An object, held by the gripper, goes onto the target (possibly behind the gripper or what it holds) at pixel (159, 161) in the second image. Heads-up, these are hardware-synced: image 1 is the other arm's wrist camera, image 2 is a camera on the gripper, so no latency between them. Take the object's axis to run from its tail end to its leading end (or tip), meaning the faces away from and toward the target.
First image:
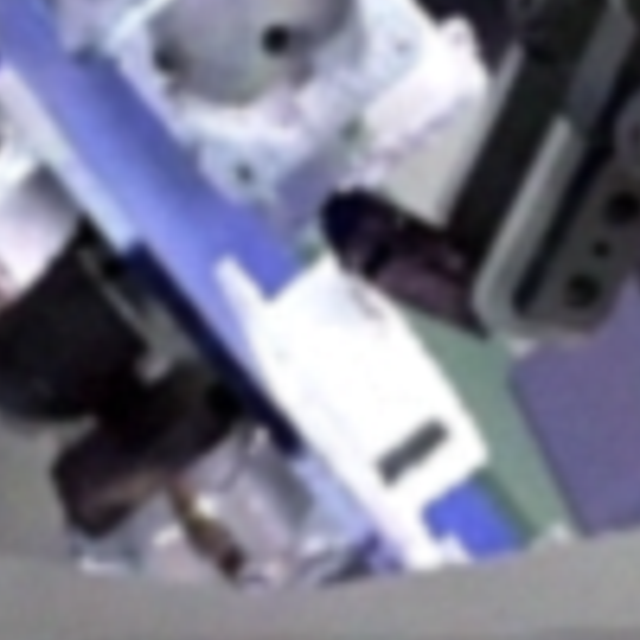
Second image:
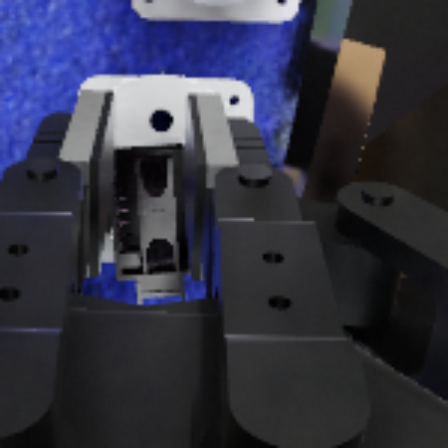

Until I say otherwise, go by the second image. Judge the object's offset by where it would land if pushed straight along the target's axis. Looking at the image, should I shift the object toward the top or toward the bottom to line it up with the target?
Shift it toward the top of the image.
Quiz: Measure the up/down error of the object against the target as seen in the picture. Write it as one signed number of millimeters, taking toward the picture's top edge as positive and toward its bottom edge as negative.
-12.6 mm
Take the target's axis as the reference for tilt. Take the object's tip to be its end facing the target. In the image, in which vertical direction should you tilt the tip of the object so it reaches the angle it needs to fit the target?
Down
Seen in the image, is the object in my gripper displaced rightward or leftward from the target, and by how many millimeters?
Leftward, 1.1 mm
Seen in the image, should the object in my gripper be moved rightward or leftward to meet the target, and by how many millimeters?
Rightward, 1.1 mm
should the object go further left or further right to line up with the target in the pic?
further right
